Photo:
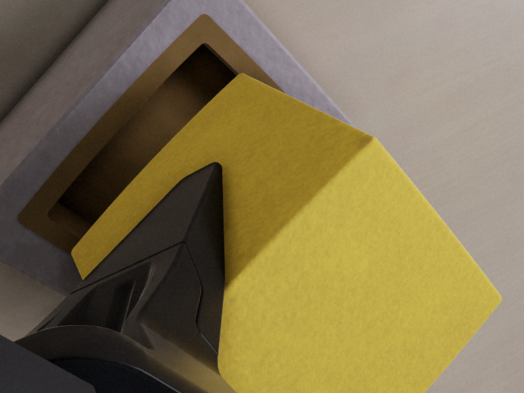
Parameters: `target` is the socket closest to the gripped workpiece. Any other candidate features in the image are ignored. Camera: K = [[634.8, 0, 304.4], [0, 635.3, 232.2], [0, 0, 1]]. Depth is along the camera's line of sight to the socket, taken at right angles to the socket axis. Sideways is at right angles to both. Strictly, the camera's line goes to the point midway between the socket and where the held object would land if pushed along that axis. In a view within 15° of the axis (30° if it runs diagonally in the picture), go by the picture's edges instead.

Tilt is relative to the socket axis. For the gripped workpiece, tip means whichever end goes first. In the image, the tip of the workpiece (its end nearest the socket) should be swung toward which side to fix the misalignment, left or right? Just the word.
right
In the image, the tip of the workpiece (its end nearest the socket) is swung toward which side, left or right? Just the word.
left
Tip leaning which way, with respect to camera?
Away from the camera.
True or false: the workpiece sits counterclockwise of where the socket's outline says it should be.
False.
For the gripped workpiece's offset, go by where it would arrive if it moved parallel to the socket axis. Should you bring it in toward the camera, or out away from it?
In toward the camera
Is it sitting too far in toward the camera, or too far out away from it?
Too far out away from it
